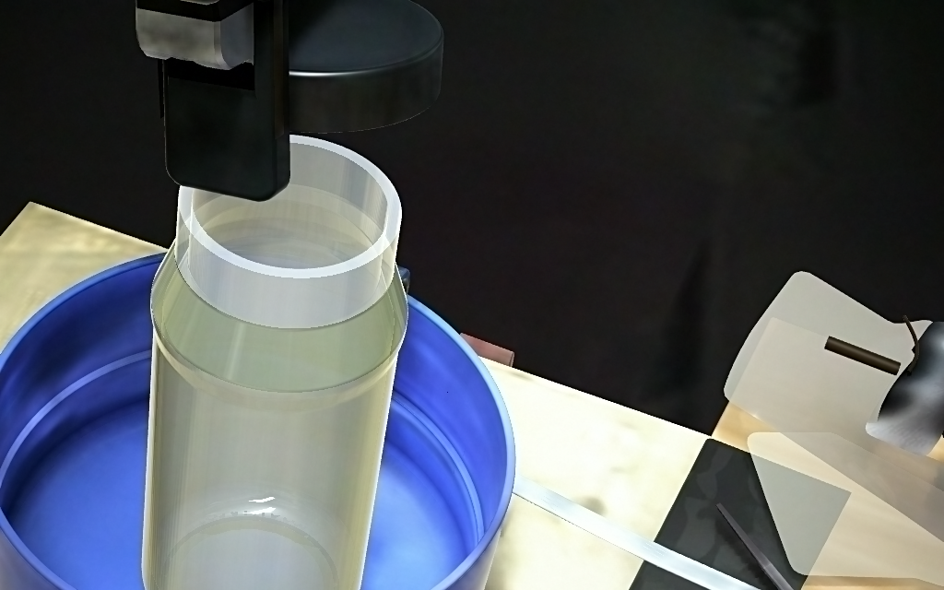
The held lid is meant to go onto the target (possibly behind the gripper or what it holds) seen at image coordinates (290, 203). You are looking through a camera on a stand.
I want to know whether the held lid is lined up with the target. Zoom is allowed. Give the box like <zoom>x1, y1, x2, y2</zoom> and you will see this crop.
<zoom>140, 0, 560, 420</zoom>
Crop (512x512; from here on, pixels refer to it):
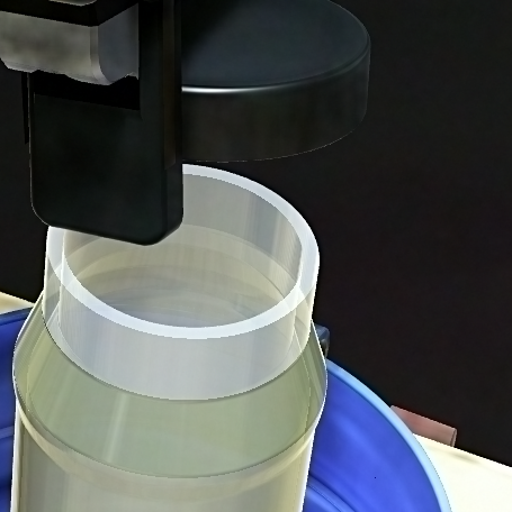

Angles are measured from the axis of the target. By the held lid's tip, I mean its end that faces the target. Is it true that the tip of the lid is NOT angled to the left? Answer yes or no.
yes
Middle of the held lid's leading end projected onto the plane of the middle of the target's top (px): (197, 147)

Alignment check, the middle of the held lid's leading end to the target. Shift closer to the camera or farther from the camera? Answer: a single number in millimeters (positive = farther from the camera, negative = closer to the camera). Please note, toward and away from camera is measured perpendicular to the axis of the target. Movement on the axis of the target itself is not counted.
-25

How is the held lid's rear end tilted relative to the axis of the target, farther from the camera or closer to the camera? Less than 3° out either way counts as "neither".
Farther

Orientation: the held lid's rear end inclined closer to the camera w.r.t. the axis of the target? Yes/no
No
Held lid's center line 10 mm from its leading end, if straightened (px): (208, 43)
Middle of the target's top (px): (183, 247)
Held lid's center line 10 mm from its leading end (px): (205, 35)
